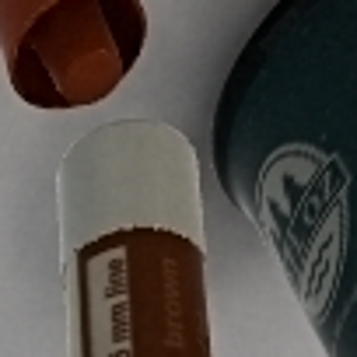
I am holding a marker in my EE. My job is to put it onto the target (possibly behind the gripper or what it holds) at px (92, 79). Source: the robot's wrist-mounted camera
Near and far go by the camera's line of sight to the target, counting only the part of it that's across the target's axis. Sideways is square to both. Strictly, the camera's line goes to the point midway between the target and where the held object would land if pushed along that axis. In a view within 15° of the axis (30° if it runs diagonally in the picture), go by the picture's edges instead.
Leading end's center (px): (126, 166)
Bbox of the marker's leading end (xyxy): [56, 114, 196, 212]
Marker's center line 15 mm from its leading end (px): (133, 261)
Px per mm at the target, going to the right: 8.2
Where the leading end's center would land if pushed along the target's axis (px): (98, 109)
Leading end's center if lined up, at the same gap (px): (121, 136)
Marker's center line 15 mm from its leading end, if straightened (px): (168, 251)
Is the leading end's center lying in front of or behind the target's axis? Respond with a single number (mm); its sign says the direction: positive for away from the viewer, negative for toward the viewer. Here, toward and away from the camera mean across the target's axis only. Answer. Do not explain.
5.3
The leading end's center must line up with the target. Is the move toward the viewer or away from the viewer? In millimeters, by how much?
5.3 mm toward
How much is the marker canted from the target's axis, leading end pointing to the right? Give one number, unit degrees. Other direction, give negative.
17
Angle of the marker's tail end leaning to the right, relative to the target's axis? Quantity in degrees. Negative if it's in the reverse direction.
-17
